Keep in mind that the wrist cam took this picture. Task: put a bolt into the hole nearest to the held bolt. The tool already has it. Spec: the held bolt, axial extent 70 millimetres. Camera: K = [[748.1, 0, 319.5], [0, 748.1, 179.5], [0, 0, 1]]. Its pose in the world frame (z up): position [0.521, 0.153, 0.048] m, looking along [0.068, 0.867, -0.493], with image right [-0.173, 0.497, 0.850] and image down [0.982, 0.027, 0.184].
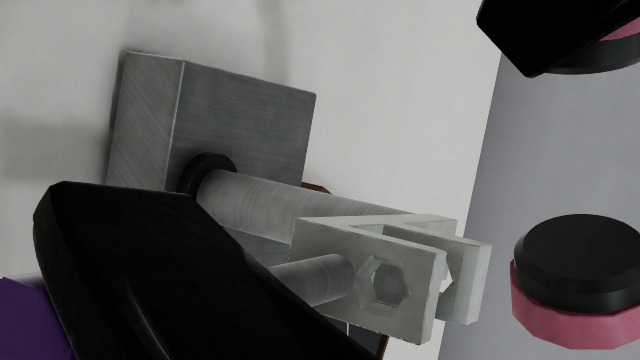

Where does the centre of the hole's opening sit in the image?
(380, 286)

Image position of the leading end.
(343, 274)

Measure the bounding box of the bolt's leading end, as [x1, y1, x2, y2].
[327, 255, 359, 292]

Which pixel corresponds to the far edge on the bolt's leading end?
(327, 277)

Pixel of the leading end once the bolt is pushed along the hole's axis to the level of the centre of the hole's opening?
(368, 269)

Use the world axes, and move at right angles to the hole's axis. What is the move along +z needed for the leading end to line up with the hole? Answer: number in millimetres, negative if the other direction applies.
3.4

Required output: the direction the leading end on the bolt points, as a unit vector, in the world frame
[-0.05, 1.00, 0.01]

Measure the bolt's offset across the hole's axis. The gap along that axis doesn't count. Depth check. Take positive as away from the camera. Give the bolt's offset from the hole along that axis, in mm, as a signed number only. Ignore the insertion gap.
+2.0

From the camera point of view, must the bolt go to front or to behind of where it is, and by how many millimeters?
To front, 2.0 mm

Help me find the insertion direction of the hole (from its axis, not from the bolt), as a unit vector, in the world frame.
[0.00, 1.00, 0.00]

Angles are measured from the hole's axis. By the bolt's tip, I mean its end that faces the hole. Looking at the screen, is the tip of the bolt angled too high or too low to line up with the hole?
Too high

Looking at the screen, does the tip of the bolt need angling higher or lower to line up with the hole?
Lower

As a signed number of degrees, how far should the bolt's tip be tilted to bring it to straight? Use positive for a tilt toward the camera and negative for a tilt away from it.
-2°

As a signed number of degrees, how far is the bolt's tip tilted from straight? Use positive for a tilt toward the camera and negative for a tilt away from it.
+2°

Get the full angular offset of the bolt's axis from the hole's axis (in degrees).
3
